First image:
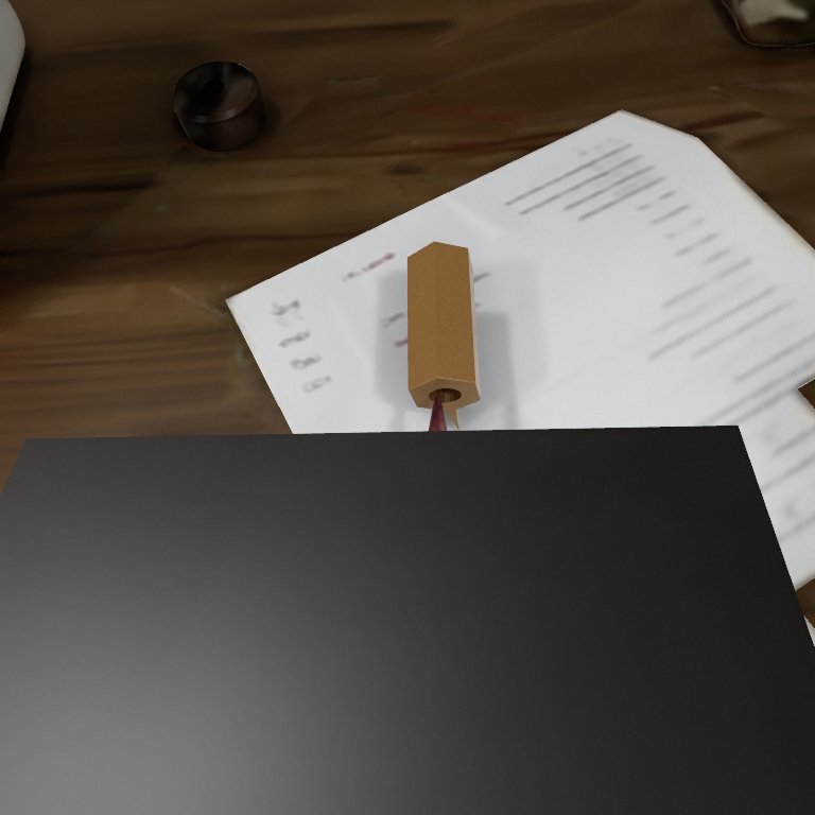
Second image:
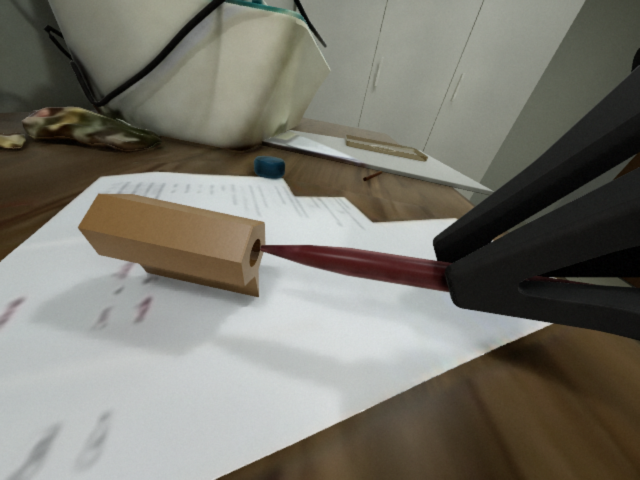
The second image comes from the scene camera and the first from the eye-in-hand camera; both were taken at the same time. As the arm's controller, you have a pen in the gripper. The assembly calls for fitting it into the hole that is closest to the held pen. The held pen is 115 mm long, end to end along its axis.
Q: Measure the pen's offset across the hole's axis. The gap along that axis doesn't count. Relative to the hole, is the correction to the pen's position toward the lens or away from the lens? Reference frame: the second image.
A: Away from the lens

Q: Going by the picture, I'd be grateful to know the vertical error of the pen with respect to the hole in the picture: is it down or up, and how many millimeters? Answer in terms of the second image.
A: Up, 2.0 mm

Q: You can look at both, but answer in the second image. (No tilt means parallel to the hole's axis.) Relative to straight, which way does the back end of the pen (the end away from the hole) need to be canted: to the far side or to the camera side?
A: Far side

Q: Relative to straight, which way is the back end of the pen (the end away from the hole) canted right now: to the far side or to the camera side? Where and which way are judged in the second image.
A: Camera side

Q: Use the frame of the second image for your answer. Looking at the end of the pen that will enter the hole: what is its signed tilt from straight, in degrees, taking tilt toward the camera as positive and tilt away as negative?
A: -4°

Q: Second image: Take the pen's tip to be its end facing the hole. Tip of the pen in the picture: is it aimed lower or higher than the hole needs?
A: lower

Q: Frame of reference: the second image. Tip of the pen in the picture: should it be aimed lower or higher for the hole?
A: higher
